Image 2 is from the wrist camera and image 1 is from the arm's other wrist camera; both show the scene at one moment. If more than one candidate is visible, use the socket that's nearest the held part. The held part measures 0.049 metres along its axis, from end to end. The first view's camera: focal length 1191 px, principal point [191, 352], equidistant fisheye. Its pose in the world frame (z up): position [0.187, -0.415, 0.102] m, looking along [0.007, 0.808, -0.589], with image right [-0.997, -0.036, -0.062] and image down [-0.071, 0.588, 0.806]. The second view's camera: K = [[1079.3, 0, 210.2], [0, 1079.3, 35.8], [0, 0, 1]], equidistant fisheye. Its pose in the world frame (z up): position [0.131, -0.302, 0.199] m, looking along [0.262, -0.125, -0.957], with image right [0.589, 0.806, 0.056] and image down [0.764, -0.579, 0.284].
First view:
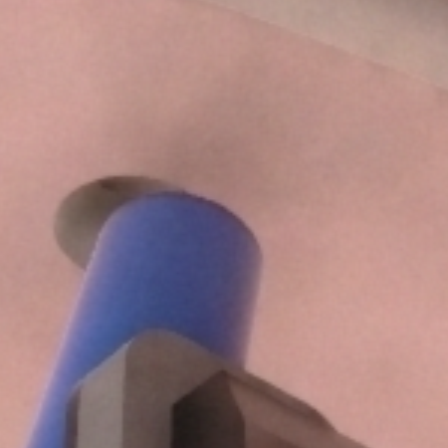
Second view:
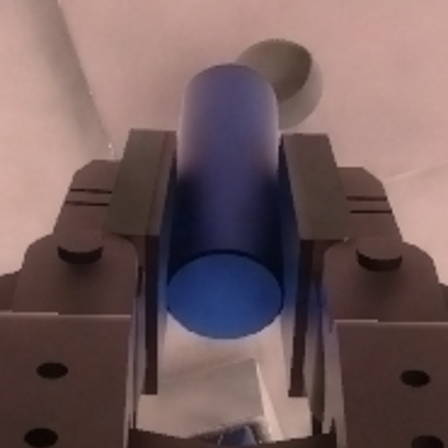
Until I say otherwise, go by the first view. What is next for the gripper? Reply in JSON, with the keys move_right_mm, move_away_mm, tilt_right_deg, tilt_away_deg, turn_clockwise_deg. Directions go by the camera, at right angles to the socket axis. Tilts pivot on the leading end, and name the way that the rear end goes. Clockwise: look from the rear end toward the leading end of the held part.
{"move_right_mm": -4.7, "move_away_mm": 7.3, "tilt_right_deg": 6, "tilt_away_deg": 10, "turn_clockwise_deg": 0}
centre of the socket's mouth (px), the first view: [135, 234]
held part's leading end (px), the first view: [180, 257]
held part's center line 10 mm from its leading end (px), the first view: [162, 327]
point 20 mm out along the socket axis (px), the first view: [116, 392]
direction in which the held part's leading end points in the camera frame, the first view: [0.16, -0.68, 0.72]
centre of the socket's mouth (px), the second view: [274, 85]
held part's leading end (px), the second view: [229, 103]
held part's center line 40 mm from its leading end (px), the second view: [225, 253]
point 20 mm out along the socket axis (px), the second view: [289, 126]
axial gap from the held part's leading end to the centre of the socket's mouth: 8.8 mm
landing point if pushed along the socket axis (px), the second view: [225, 86]
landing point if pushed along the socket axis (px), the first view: [186, 191]
